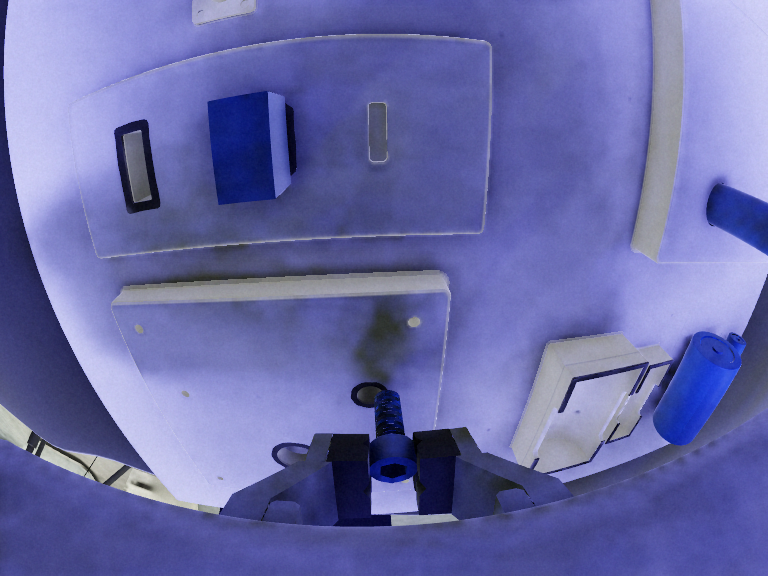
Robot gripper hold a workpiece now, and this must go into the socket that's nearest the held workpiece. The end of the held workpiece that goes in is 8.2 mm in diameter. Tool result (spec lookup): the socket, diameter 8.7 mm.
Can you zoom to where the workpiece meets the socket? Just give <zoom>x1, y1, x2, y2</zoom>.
<zoom>290, 340, 460, 510</zoom>
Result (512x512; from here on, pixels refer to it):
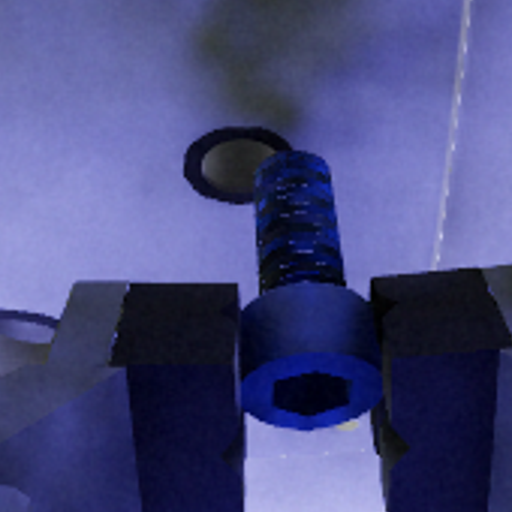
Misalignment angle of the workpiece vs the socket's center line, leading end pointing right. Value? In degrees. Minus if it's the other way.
1
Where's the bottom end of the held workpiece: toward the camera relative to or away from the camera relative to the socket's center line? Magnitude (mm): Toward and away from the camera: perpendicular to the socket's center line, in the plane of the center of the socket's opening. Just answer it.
toward, 3 mm
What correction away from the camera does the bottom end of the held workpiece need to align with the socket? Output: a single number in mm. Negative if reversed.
3
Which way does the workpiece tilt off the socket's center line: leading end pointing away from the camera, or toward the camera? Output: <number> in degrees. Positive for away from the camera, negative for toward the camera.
2
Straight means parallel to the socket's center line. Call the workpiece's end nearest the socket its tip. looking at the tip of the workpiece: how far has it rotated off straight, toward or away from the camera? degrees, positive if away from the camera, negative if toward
+2°
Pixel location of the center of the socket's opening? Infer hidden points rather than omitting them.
(241, 167)
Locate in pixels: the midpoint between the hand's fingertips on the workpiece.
(305, 337)
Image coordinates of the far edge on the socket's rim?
(243, 193)
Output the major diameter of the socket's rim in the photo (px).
79 px
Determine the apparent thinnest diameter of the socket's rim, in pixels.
54 px
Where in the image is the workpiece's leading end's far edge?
(292, 201)
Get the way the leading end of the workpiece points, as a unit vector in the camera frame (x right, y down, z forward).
[-0.05, -0.43, 0.90]
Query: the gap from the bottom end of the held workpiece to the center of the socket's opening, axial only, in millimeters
5 mm
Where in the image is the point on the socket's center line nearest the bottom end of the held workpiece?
(242, 199)
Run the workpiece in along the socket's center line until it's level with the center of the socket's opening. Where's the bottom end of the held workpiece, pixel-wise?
(288, 142)
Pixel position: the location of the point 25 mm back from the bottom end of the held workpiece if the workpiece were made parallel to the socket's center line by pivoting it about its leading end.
(311, 372)
